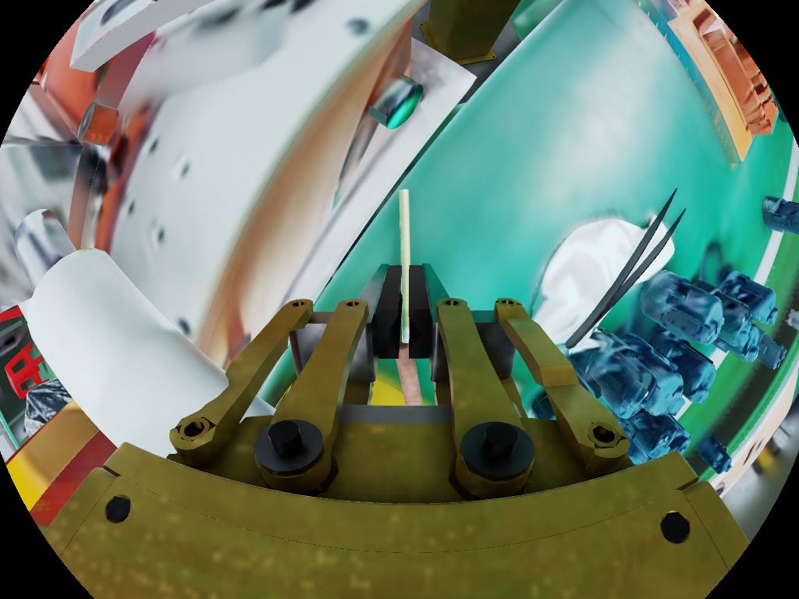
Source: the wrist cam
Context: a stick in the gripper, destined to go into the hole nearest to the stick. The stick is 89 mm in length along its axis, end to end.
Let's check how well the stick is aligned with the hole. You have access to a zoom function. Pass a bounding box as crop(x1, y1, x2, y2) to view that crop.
crop(360, 290, 460, 390)
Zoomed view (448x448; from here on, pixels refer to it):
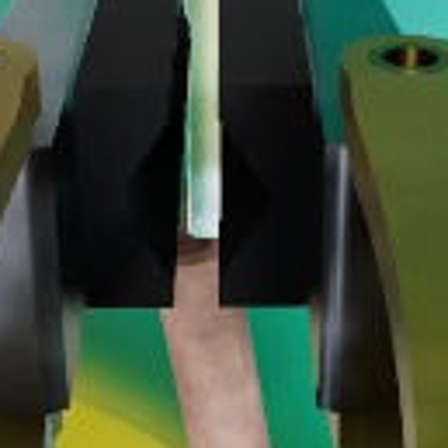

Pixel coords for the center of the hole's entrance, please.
[190, 245]

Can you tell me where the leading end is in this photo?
[208, 231]

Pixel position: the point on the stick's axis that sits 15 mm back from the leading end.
[207, 123]

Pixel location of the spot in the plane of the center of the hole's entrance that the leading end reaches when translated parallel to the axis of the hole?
[212, 248]

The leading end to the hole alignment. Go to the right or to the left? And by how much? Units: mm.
Left, 2.8 mm

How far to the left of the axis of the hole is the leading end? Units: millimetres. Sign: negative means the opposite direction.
-2.8

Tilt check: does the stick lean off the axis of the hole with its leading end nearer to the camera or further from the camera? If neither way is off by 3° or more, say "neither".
Nearer

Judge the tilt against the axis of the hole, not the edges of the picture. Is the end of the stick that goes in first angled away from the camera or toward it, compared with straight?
toward

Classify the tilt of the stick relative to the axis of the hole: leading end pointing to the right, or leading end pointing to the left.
Left

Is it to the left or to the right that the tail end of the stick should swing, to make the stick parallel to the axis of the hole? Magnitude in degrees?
Left, 9°

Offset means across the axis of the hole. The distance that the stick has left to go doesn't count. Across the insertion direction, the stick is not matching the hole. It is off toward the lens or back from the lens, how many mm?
Toward the lens, 2.1 mm.

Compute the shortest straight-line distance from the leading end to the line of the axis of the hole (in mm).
3.5 mm
